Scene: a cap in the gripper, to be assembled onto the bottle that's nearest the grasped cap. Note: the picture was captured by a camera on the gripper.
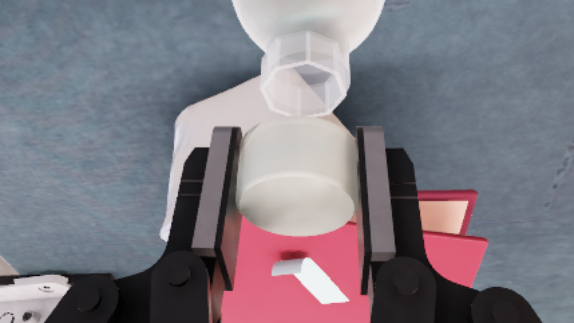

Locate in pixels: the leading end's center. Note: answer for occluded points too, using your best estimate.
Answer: (297, 153)
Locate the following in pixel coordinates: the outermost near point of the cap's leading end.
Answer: (297, 115)
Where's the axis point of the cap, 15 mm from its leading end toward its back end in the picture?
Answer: (296, 201)
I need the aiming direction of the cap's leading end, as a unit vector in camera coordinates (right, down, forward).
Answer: [0.06, -0.76, 0.65]
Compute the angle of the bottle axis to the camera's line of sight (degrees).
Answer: 46°
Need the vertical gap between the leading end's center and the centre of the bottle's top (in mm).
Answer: 26 mm
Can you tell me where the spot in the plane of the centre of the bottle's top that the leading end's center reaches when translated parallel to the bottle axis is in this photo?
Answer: (298, 84)
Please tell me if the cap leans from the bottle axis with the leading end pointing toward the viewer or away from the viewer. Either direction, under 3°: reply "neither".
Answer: neither
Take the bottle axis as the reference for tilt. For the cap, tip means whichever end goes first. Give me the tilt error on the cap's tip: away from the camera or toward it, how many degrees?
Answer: Toward the camera, 2°
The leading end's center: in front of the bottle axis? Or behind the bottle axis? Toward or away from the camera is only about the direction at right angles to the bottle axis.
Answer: in front
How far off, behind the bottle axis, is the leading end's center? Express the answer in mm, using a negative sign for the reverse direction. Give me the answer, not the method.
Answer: -3
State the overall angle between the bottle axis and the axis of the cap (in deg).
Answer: 2°
